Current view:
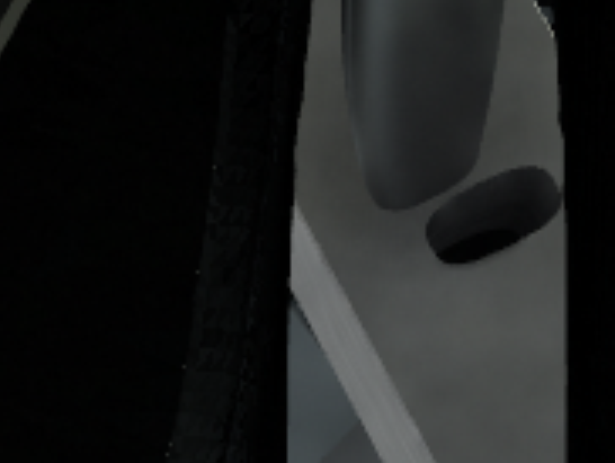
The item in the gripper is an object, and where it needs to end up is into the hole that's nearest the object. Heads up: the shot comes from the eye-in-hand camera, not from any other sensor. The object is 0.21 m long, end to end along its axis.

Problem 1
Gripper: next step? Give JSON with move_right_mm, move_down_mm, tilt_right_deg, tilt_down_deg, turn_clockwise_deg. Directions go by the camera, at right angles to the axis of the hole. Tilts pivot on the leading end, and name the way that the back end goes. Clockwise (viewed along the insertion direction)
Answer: {"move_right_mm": 6.4, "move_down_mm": 2.3, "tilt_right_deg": 4, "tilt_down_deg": 0, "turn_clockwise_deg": 0}
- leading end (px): (421, 175)
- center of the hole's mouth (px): (493, 214)
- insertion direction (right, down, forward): [0.03, 0.33, 0.94]
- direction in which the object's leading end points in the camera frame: [0.09, 0.33, 0.94]
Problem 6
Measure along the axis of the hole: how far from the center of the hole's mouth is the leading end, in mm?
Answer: Unclear when looking along the axis: probably 0 to 13 mm. A look from the side would help.
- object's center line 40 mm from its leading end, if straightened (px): (460, 42)
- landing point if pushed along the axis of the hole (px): (417, 188)
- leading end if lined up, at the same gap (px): (498, 201)
